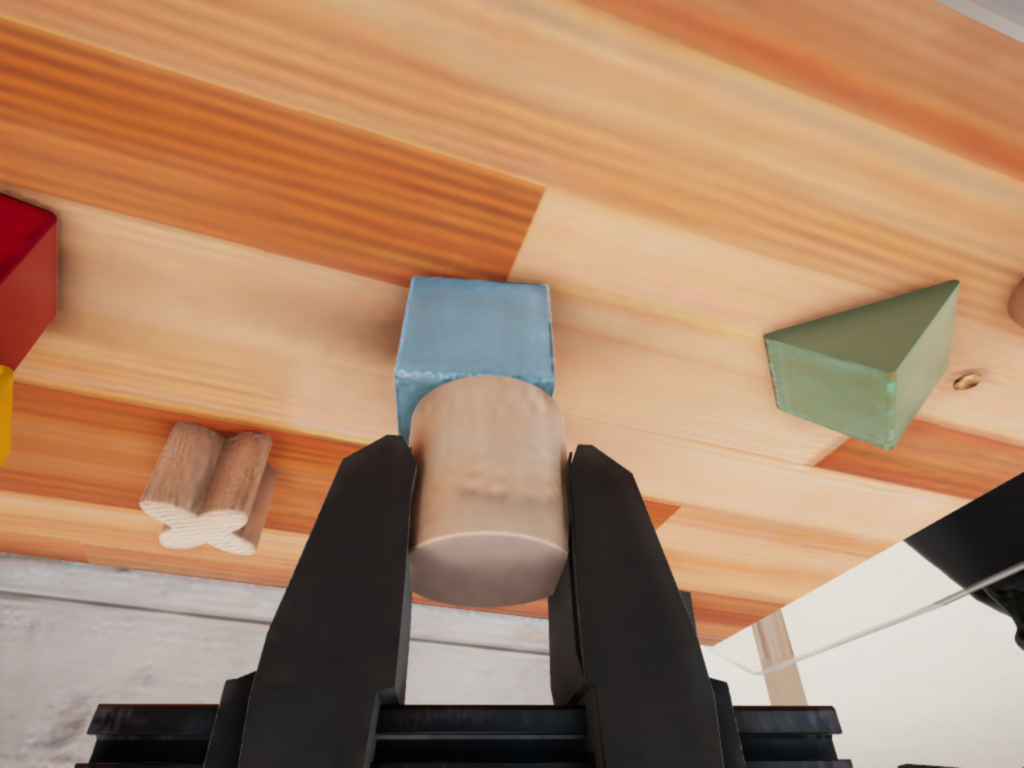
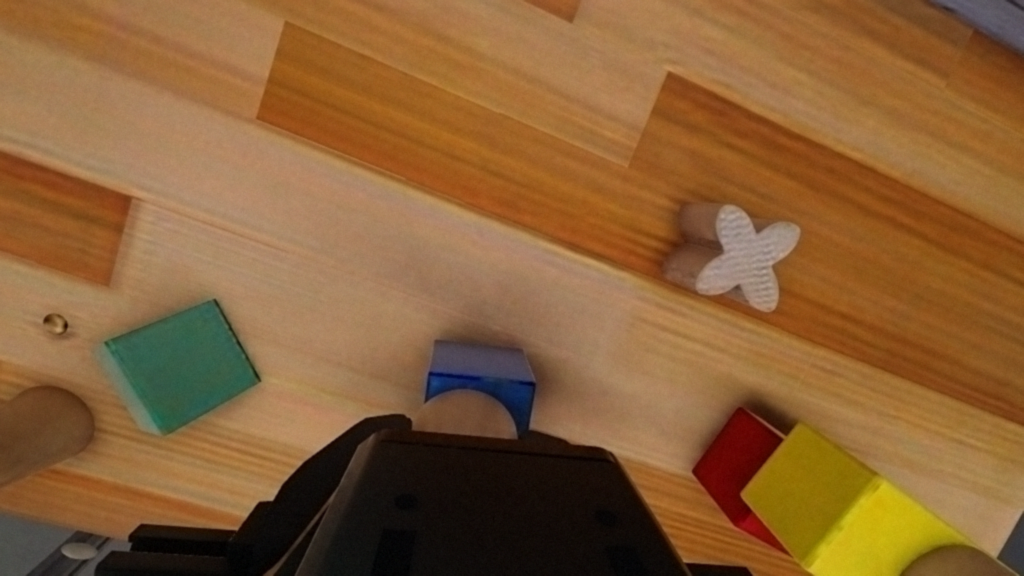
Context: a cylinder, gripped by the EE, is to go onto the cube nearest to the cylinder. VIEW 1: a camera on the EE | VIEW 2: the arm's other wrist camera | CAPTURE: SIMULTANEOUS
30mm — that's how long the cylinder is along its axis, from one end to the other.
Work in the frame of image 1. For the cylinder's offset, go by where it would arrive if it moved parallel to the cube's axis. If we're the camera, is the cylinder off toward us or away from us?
toward us

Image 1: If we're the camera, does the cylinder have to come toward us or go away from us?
away from us

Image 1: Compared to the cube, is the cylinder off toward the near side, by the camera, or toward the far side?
Toward the near side, 2.6 mm.

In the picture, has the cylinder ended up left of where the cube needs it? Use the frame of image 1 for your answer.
No
